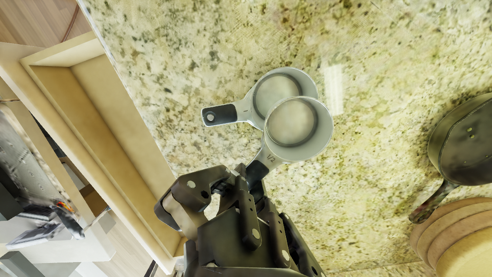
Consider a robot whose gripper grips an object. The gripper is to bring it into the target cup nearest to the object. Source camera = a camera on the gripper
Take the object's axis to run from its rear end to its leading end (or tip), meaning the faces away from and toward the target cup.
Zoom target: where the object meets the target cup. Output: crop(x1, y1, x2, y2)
crop(220, 30, 370, 180)
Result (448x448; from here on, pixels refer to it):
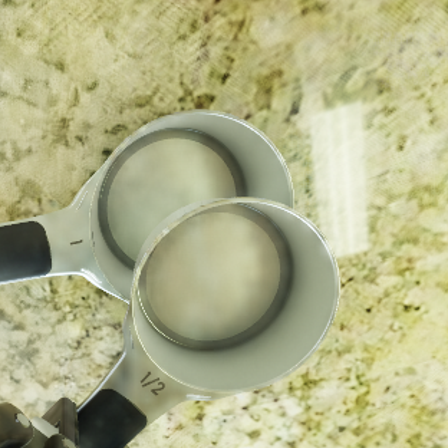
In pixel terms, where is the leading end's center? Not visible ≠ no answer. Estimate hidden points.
(211, 279)
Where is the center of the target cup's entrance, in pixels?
(189, 223)
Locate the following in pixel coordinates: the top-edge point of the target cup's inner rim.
(200, 113)
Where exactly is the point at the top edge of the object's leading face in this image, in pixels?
(220, 198)
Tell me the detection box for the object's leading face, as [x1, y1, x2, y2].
[133, 198, 292, 351]
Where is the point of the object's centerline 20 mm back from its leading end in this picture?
(223, 292)
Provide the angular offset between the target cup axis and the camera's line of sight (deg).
16.0
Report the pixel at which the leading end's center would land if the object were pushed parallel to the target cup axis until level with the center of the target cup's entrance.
(207, 274)
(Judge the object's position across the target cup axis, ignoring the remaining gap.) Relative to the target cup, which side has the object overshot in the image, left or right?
Right
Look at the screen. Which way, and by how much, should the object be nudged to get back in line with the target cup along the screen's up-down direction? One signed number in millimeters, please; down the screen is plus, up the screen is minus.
-22.0 mm
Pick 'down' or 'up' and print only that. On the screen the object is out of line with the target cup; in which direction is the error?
down
